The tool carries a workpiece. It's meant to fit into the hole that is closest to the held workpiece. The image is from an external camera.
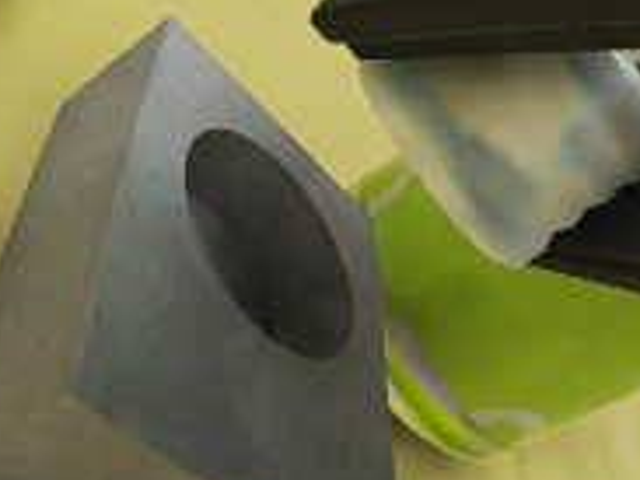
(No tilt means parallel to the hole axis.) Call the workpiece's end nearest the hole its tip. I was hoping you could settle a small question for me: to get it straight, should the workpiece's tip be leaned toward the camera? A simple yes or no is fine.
No
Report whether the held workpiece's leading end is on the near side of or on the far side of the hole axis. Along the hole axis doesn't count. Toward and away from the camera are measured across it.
Near side
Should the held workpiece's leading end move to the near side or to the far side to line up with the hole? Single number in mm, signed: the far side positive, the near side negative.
+3.6
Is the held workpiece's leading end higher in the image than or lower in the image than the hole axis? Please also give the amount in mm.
1.8 mm lower
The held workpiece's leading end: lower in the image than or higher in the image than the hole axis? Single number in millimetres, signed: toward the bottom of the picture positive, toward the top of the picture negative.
+1.8
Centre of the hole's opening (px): [275, 240]
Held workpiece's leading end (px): [433, 163]
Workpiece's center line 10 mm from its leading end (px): [508, 109]
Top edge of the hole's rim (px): [209, 129]
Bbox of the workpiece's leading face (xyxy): [350, 57, 511, 275]
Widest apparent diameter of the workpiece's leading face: 267 px
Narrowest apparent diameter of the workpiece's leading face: 40 px
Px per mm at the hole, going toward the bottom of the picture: 8.3
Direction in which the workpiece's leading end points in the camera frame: [-0.79, 0.58, 0.20]
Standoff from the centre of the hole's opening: 22.9 mm
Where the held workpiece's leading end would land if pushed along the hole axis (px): [271, 261]
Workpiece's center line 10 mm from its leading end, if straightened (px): [511, 116]
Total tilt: 8.8°
